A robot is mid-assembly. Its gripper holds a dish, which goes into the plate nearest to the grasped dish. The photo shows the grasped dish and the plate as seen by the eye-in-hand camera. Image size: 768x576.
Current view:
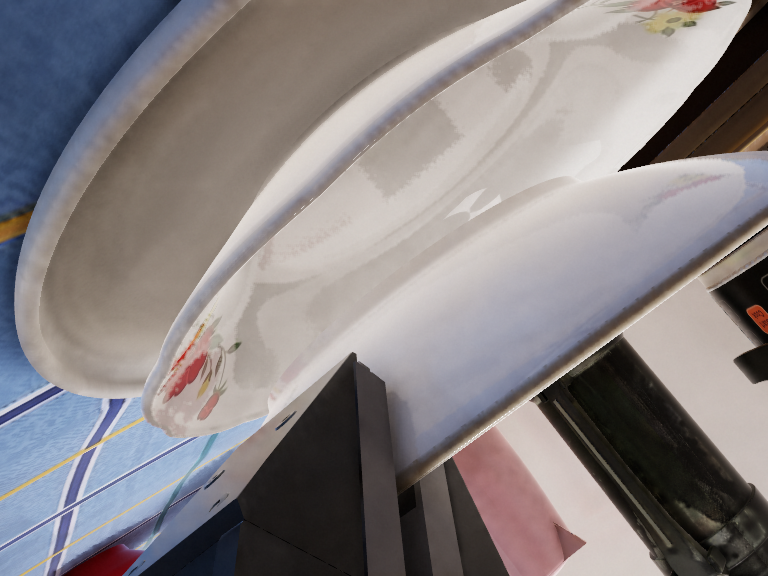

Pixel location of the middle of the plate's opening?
(458, 239)
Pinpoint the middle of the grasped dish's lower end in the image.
(426, 300)
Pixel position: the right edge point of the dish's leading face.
(580, 185)
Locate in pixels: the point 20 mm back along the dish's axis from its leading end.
(474, 365)
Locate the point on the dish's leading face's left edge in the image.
(279, 411)
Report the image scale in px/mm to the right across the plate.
3.8
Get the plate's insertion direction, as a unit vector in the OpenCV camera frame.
[-0.57, -0.79, 0.22]
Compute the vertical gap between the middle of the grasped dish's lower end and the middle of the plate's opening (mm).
9.6 mm
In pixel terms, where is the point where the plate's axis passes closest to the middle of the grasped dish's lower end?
(480, 267)
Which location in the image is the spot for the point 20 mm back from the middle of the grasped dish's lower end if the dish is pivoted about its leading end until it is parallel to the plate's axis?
(474, 365)
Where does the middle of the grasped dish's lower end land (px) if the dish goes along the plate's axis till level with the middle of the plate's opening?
(404, 271)
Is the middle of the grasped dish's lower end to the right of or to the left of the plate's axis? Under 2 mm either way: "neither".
Left
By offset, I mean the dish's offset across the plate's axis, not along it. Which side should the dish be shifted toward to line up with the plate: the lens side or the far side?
the far side
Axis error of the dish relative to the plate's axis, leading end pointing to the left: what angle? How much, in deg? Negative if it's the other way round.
0
